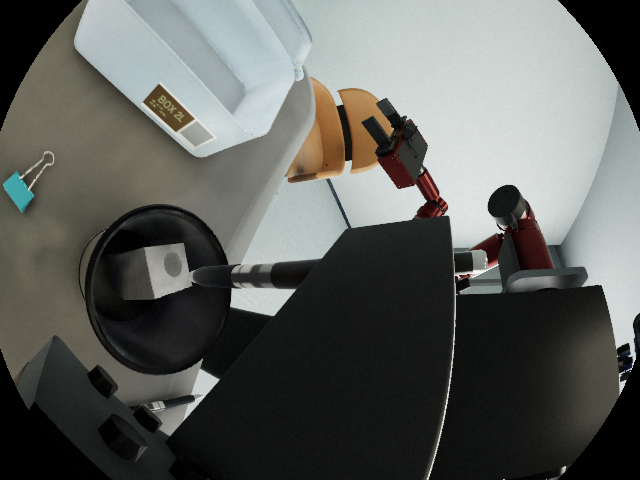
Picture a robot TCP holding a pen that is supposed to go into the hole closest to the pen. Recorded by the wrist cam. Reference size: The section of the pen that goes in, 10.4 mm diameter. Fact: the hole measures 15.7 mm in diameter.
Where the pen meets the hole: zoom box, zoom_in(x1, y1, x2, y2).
zoom_in(140, 210, 250, 320)
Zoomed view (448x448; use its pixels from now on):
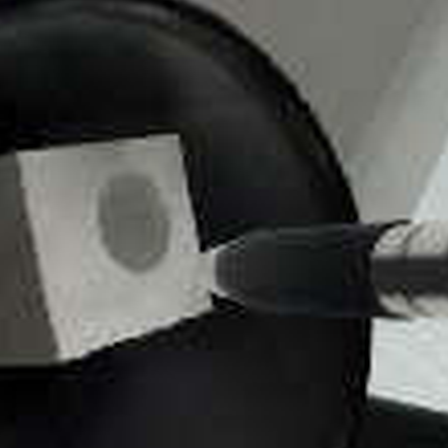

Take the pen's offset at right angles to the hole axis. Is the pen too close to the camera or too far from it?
Too far

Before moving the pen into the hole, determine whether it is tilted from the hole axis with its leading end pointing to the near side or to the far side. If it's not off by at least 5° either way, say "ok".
far side

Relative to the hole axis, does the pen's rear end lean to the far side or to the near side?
near side

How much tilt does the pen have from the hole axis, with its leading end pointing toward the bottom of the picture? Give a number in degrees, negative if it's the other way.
-2

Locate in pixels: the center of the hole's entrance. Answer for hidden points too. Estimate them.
(135, 222)

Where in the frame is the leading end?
(197, 270)

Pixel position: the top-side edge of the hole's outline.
(128, 170)

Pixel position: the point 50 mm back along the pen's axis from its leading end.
(394, 270)

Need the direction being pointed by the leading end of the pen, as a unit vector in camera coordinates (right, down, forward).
[-0.85, 0.12, 0.52]

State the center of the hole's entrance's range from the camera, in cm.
15.5 cm

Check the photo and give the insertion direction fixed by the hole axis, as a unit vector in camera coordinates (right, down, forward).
[-0.97, 0.17, 0.20]

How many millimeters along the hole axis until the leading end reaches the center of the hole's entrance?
10.3 mm

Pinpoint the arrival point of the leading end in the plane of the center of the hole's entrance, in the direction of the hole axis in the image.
(153, 275)

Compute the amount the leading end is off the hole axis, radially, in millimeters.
8.7 mm
